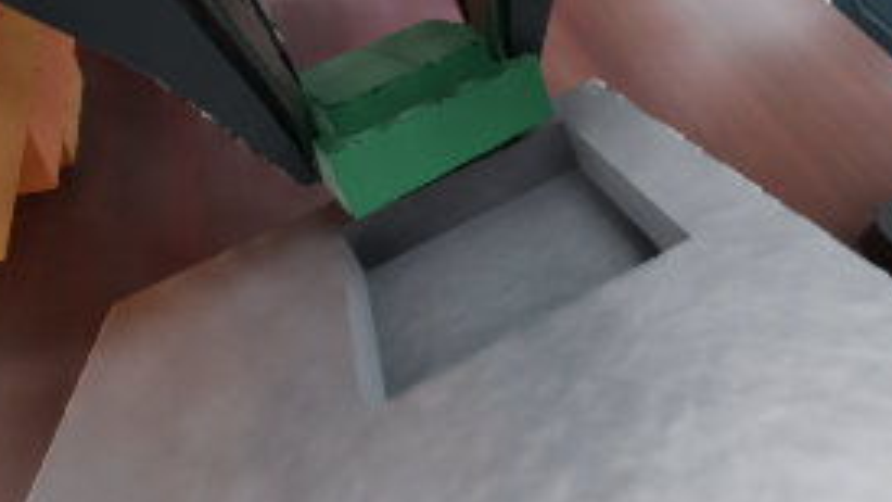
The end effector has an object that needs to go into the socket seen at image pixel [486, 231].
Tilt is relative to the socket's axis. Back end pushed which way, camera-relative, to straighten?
Toward the camera.

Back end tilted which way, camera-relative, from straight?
Away from the camera.

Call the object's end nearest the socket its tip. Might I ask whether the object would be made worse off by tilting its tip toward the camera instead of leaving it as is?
Yes

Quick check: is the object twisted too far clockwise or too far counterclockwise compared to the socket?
counterclockwise

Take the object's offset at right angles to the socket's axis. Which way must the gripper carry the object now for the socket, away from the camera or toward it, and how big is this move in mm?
Toward the camera, 26.6 mm.

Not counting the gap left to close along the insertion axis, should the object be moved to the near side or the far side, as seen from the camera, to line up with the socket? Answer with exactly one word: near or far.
near

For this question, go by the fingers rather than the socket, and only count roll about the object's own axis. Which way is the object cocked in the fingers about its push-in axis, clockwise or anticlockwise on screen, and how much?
anticlockwise, 12°

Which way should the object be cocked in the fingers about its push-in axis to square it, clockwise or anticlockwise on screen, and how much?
clockwise, 12°

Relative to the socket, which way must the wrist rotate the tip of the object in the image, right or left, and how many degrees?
Right, 3 degrees

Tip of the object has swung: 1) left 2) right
1

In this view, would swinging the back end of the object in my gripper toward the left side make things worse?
No

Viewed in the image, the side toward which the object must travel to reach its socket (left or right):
Right

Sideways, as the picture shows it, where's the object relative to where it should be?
Too far left
